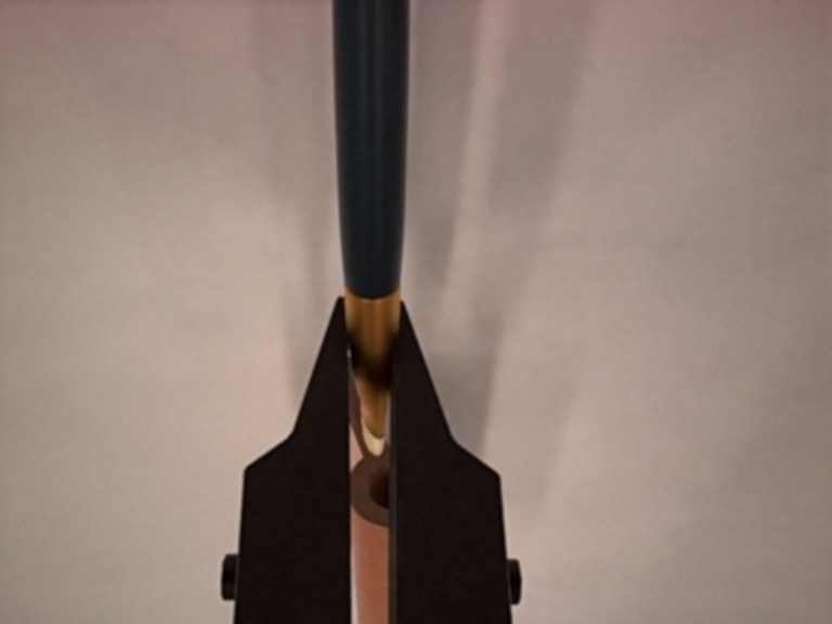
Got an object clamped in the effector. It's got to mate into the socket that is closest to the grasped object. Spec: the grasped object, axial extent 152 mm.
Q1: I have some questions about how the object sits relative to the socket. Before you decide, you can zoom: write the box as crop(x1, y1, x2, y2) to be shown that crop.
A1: crop(280, 310, 490, 520)
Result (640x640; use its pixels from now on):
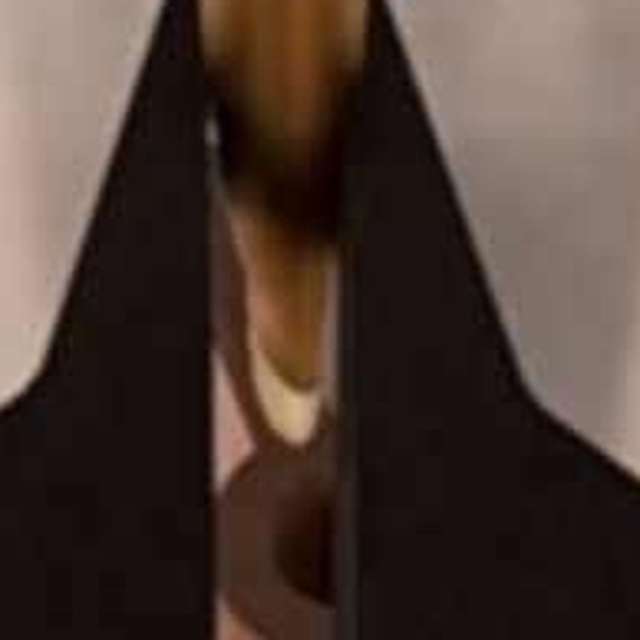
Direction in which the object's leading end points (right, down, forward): [-0.03, 0.61, 0.79]

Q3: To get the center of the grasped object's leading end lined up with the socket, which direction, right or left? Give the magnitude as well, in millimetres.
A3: Right, 3.2 mm

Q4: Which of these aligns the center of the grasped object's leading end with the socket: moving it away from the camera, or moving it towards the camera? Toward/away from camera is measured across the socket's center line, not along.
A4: Towards

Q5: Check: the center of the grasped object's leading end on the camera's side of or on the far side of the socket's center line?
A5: Far side
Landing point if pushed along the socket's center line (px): [286, 473]
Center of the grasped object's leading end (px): [284, 423]
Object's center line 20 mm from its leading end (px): [283, 219]

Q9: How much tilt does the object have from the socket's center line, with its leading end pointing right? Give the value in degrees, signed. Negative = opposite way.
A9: -1
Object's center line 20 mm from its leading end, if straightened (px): [276, 212]
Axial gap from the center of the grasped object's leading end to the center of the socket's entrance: 5.4 mm
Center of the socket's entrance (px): [344, 537]
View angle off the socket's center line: 29°

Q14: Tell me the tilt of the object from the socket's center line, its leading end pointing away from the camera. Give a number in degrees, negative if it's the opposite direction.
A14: 1

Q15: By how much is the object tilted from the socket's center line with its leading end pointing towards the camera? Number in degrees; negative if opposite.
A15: -1
